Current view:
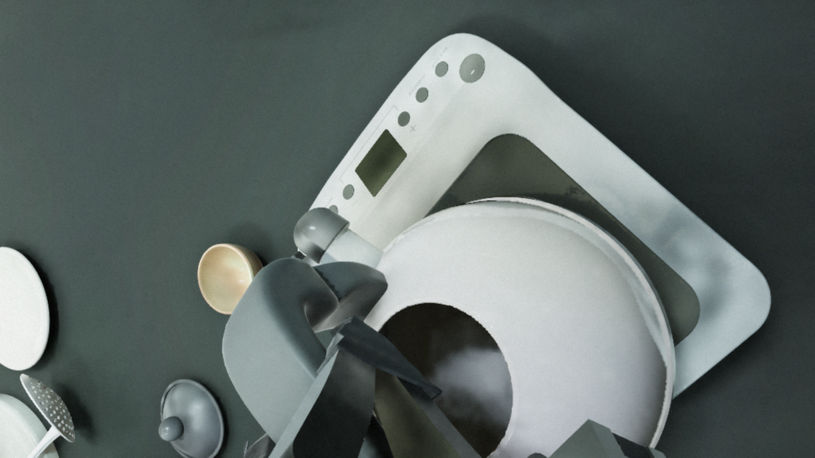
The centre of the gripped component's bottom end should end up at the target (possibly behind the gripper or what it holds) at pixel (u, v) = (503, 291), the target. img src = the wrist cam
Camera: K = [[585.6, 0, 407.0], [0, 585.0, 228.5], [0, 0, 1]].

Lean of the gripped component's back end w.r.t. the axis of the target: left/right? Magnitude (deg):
left, 5.3°

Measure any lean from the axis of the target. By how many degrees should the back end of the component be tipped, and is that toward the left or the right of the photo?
5.3°, toward the right.

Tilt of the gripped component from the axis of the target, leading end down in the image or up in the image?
down

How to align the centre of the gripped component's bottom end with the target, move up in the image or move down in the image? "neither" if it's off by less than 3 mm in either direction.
up

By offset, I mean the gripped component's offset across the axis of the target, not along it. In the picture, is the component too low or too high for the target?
It's too low in the picture.

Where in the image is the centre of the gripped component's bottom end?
[511, 348]

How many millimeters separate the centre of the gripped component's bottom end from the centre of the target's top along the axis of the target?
16.9 mm

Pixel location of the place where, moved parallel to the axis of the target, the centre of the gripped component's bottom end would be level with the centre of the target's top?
[522, 338]

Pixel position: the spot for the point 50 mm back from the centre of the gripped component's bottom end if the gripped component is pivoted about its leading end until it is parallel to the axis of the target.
[470, 390]

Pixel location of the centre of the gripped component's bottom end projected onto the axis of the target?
[491, 299]
